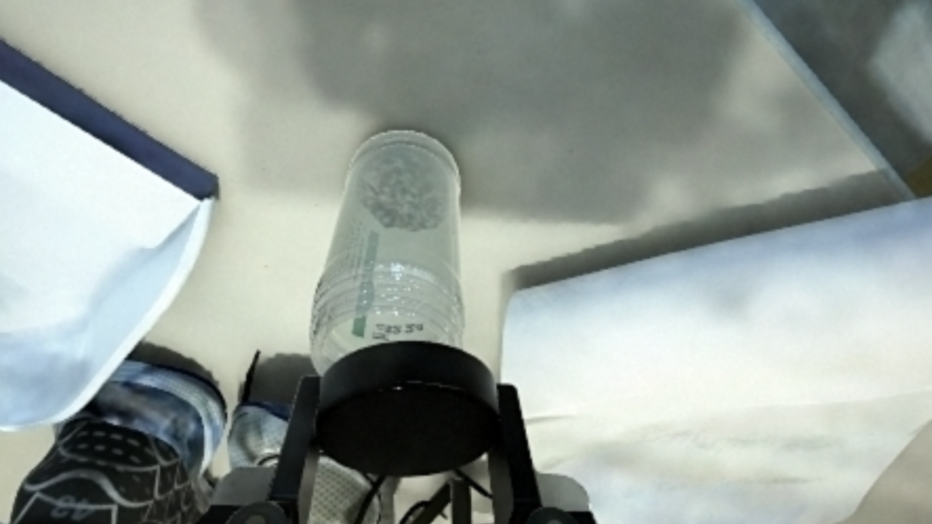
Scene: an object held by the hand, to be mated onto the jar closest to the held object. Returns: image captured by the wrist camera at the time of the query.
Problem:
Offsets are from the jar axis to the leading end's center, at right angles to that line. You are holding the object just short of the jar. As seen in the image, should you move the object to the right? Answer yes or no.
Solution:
No

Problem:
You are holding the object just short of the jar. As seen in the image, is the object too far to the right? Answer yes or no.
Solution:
Yes

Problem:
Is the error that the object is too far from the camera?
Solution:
Yes

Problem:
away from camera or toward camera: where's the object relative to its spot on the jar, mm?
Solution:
away from camera, 3.0 mm

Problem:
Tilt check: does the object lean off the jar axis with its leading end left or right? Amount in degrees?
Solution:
Left, 3°

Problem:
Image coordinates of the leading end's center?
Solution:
(408, 393)

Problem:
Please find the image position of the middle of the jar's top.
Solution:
(384, 361)

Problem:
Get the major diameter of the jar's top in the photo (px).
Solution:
148 px

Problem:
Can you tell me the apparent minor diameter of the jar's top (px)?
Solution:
95 px

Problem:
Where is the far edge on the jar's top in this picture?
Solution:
(381, 405)

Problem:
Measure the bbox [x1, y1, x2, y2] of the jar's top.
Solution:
[310, 308, 458, 405]

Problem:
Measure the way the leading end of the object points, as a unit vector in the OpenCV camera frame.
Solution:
[-0.05, -0.68, 0.73]

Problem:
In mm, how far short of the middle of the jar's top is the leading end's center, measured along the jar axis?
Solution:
8.5 mm

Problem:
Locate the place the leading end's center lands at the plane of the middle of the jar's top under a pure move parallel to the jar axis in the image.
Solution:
(409, 369)

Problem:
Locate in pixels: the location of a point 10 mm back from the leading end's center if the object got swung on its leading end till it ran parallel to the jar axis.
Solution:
(406, 425)

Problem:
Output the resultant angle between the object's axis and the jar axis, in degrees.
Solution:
5°
